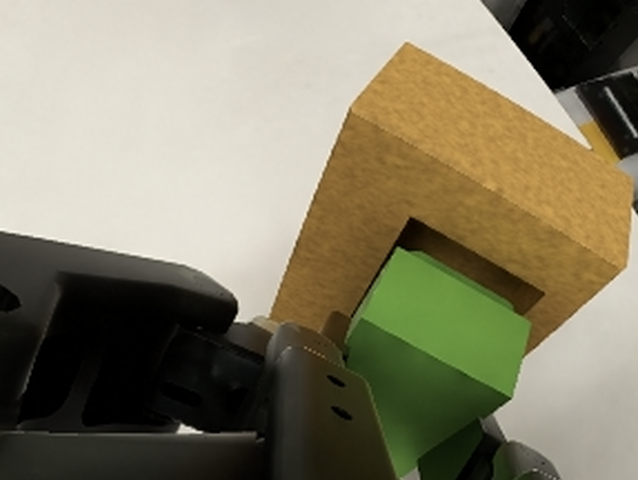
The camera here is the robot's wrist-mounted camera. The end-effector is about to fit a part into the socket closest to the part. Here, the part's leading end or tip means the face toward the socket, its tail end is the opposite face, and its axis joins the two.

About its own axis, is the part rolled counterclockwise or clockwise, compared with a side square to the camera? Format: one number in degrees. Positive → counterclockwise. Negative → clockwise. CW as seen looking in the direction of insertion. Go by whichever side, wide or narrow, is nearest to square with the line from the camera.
-10
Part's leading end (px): [413, 339]
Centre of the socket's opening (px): [419, 330]
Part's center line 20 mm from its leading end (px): [386, 405]
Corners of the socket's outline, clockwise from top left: [410, 215], [546, 293], [425, 409], [327, 357]
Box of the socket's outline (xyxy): [327, 215, 546, 409]
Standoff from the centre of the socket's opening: 2 mm
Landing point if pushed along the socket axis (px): [416, 333]
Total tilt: 0°
